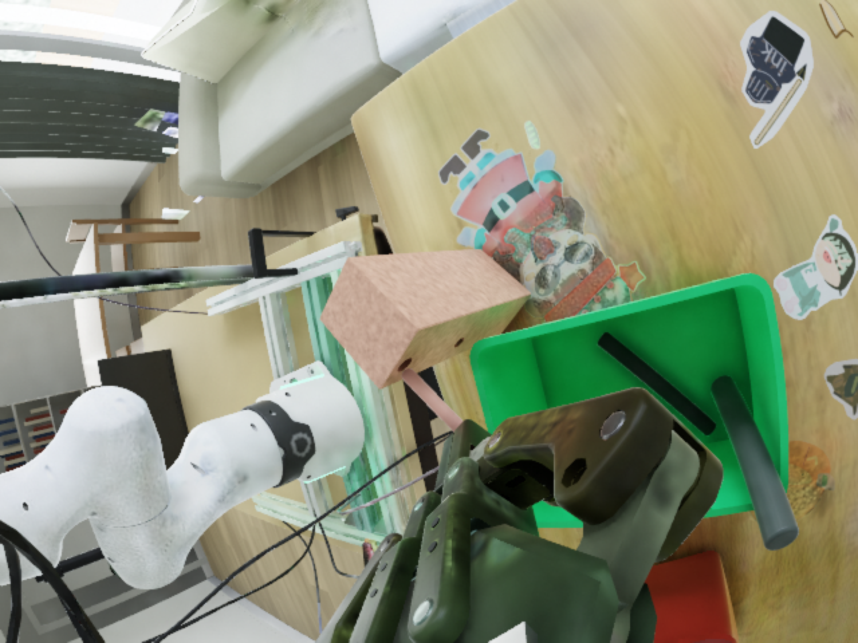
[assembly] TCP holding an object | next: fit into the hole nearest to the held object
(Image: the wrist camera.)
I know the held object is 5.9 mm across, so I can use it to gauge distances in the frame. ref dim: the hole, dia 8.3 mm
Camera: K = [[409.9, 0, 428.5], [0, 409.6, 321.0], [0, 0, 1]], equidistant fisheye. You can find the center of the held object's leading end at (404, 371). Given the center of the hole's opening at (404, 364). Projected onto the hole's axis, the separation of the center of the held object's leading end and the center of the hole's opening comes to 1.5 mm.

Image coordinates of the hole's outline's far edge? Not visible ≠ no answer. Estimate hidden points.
(406, 367)
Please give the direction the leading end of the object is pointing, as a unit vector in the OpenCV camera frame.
[-0.68, -0.65, 0.35]
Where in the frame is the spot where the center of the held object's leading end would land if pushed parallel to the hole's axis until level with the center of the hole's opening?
(402, 368)
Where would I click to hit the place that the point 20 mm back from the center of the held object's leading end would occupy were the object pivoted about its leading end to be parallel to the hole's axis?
(435, 404)
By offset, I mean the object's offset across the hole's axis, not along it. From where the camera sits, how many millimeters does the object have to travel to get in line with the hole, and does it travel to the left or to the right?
1.9 mm, to the right
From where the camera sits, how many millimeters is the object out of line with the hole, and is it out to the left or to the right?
1.9 mm, to the left
